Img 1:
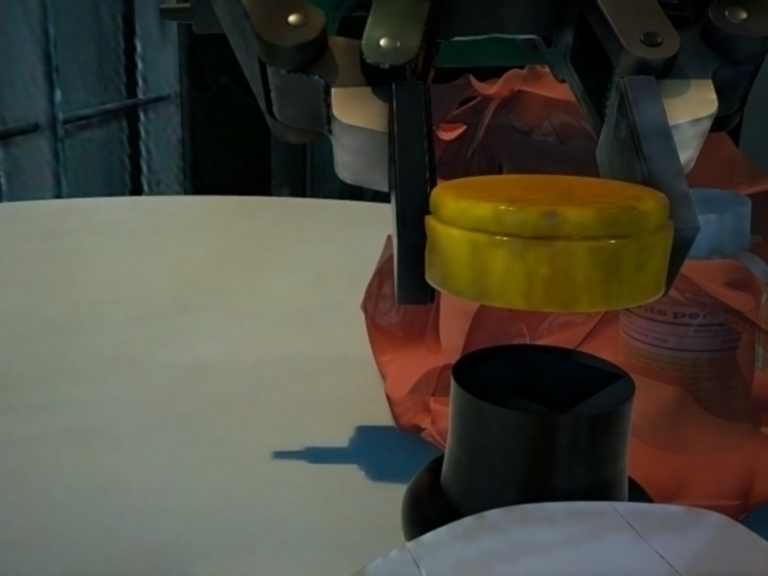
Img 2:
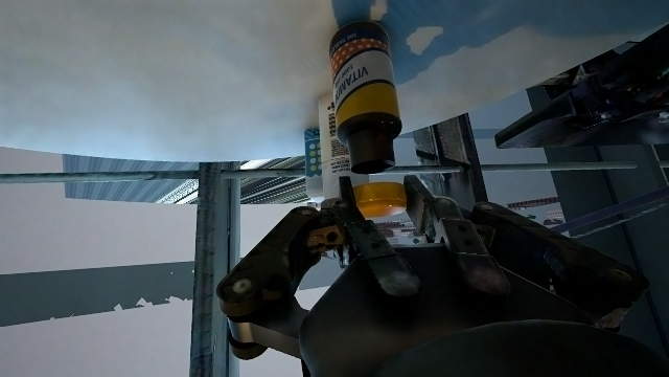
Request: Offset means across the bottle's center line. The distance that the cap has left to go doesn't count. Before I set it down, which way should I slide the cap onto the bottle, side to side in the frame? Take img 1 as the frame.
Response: Right
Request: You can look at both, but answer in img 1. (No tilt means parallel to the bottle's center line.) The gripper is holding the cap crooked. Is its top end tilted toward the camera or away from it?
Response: away
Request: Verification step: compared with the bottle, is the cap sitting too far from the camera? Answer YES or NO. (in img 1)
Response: YES
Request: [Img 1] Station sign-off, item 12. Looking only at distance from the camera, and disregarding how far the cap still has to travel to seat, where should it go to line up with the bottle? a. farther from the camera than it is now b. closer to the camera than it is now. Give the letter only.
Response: b
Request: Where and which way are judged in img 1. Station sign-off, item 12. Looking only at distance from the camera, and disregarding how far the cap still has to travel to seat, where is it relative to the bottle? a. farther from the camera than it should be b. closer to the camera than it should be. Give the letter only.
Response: a
